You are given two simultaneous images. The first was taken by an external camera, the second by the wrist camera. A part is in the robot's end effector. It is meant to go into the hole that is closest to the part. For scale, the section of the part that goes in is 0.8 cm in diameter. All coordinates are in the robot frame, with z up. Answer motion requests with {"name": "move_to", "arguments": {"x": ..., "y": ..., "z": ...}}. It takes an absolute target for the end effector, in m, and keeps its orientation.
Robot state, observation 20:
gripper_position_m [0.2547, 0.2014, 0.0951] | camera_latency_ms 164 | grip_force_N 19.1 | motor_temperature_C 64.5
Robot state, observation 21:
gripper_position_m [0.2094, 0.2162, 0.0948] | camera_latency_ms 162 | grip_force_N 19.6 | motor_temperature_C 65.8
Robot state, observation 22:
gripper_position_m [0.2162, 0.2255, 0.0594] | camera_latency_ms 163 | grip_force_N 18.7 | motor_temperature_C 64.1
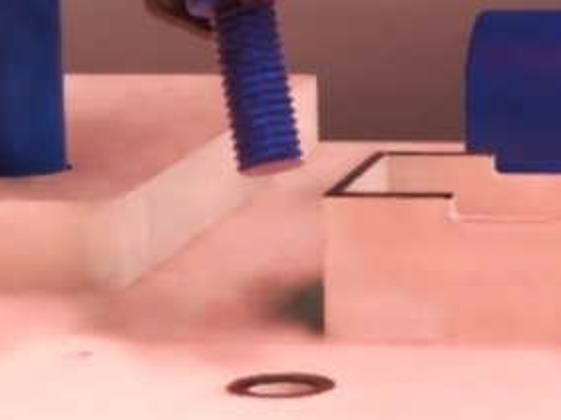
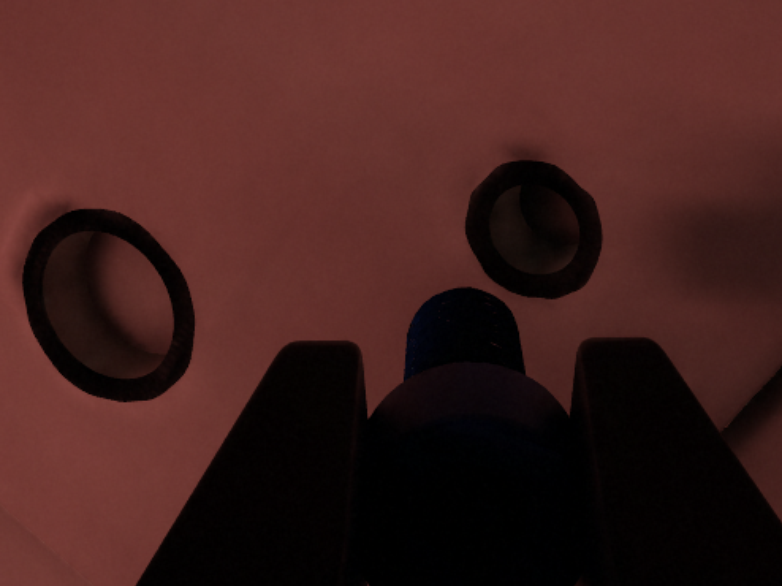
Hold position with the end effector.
{"name": "move_to", "arguments": {"x": 0.2162, "y": 0.2255, "z": 0.0594}}

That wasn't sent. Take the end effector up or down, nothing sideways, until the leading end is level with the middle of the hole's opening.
{"name": "move_to", "arguments": {"x": 0.2162, "y": 0.2255, "z": 0.0340}}
